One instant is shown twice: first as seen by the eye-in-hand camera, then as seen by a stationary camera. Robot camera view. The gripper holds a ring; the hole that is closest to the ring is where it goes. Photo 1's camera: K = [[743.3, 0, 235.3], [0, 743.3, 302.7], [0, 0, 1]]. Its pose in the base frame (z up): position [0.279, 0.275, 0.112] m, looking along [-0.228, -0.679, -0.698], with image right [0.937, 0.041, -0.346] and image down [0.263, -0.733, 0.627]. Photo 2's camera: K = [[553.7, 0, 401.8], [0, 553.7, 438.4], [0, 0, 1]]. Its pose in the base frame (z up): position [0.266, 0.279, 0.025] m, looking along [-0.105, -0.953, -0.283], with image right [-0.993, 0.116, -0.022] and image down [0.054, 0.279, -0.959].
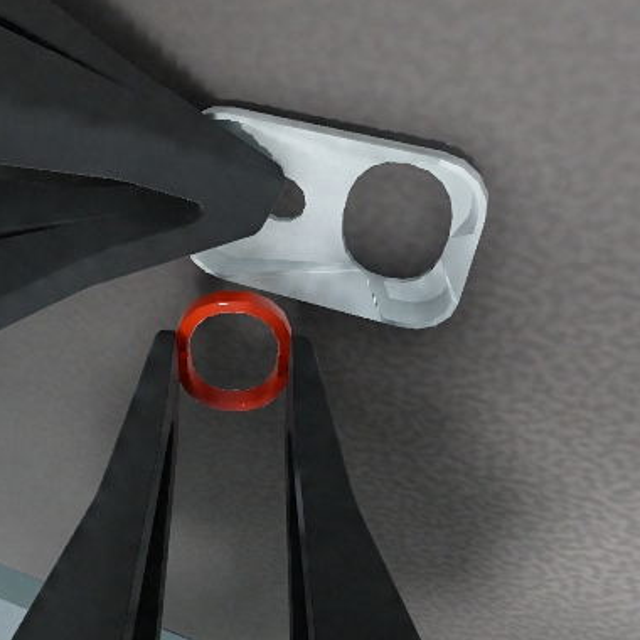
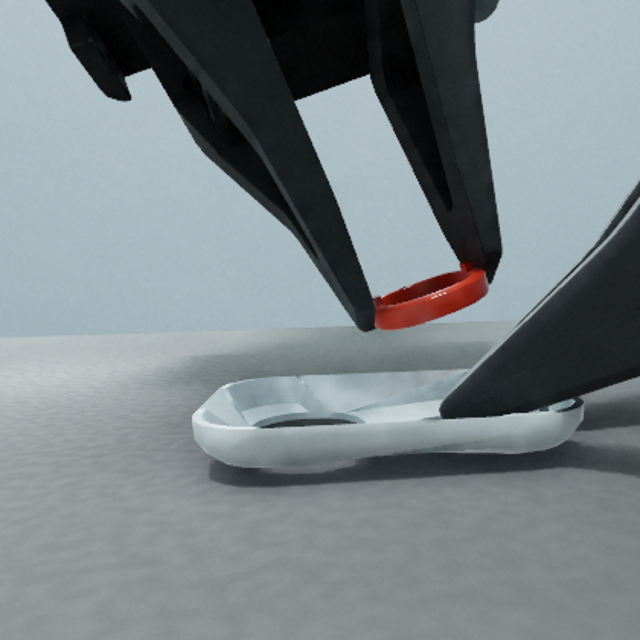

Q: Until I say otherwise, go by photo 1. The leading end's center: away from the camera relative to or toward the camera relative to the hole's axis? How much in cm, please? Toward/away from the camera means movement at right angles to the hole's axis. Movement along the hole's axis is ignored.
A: Away, 2.61 cm

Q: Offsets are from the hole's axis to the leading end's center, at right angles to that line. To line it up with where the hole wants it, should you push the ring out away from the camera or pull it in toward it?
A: Pull in

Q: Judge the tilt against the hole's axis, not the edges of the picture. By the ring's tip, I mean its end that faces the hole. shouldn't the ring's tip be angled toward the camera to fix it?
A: yes

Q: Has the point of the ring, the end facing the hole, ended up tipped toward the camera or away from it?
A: Away from it

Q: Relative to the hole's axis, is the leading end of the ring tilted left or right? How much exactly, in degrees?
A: Left, 16.9°

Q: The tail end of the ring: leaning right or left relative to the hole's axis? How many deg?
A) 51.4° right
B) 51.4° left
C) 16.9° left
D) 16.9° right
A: D
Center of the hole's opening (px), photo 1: (318, 225)
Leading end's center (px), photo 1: (233, 346)
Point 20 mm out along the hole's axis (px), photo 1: (284, 295)
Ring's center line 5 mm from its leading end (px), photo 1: (233, 365)
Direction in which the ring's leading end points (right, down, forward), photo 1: [0.03, -0.64, 0.76]
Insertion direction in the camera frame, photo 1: [0.35, -0.63, 0.70]
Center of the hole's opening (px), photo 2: (387, 395)
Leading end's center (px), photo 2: (429, 308)
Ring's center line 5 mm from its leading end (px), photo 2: (421, 282)
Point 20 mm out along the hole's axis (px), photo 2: (382, 257)
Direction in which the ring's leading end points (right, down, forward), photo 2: [0.33, 0.88, 0.34]
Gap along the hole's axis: 1.13 cm
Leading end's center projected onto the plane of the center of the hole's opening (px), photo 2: (430, 367)
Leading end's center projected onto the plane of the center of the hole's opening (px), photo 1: (253, 309)

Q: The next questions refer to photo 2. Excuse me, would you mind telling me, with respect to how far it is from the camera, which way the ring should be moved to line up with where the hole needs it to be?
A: Nearer the camera
